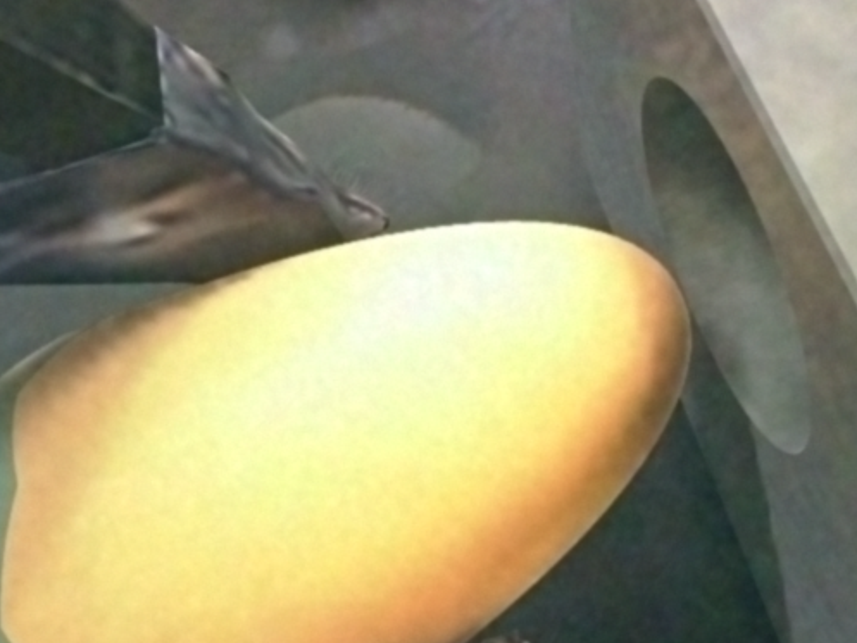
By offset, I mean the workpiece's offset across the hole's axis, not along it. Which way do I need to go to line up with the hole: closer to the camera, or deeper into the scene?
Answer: Closer to the camera.
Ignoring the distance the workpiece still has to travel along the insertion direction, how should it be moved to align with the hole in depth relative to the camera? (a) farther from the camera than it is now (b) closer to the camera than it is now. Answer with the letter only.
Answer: b
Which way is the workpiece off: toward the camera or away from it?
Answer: Away from the camera, 5 mm.
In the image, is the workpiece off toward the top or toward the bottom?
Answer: Bottom
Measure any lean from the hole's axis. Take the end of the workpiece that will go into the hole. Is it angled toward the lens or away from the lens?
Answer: Toward the lens
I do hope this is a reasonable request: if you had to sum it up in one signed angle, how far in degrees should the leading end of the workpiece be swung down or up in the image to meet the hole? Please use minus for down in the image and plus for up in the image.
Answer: -3.6°
